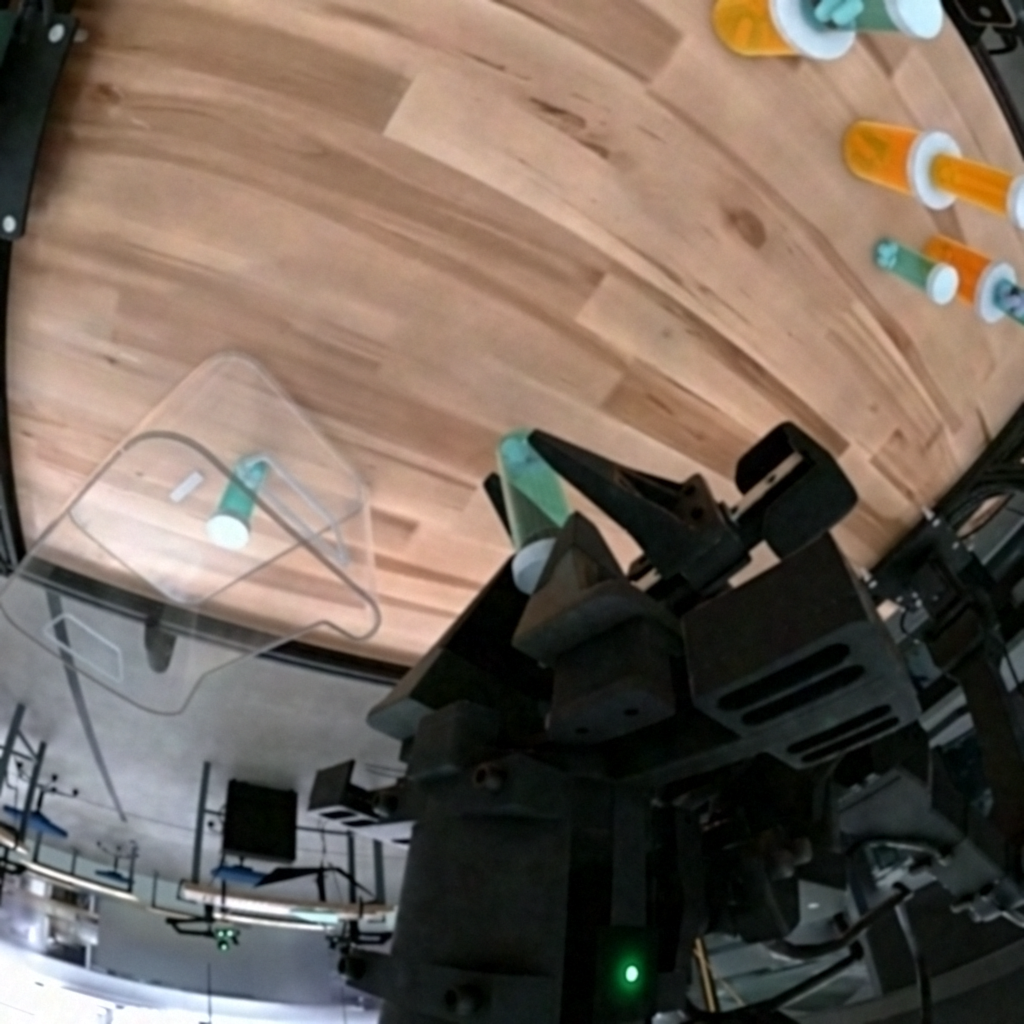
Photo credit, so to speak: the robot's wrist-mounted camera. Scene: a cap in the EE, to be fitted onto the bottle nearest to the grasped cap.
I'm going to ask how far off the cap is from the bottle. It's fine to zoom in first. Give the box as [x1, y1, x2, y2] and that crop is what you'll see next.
[490, 480, 630, 620]
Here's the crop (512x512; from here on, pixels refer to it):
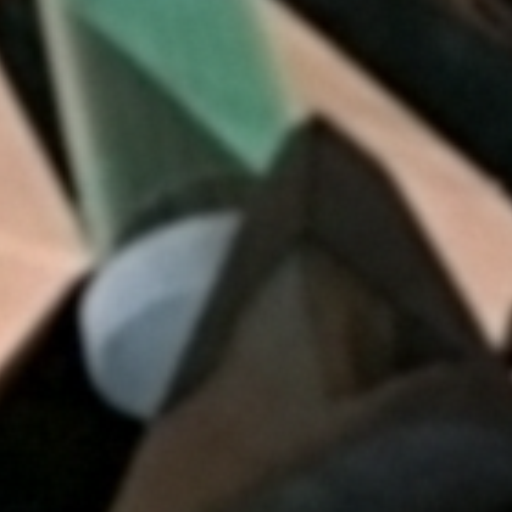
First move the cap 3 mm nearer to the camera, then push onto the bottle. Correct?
Not yet. Swing the cap's back end 4° to the right and 8° nearer to the camera, pivoting on its leading end. Then make that move, and guide it straight on.
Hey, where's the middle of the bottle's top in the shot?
[219, 256]
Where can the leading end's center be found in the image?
[224, 295]
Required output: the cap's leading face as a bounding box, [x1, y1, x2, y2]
[83, 210, 363, 370]
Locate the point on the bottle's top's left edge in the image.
[99, 288]
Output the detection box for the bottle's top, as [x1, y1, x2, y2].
[99, 167, 337, 338]
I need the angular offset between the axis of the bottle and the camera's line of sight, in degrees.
48
